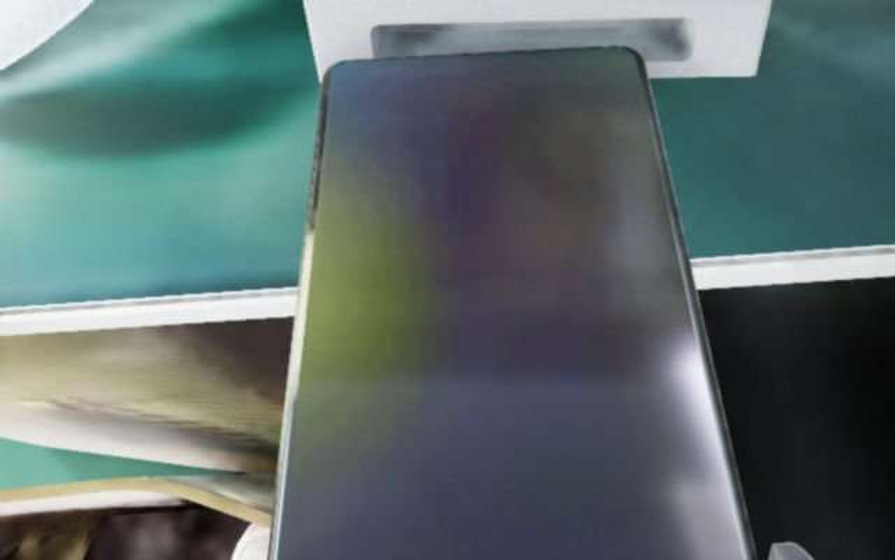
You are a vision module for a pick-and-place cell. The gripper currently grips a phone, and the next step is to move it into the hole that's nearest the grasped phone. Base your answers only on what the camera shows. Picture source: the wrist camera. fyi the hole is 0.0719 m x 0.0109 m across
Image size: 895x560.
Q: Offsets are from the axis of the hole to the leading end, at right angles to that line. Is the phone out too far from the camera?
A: Yes
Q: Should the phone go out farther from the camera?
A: No
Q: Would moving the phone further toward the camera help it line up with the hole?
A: Yes
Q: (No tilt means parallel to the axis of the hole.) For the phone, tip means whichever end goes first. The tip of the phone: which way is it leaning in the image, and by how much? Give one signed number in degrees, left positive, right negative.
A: 5°
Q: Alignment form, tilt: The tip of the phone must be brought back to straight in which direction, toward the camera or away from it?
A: The tip must be brought back 7° away from the camera.
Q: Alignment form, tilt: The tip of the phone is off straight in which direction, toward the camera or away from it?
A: The tip is off straight by 7° toward the camera.
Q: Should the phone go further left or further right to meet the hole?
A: right
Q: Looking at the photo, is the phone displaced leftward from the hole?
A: Yes
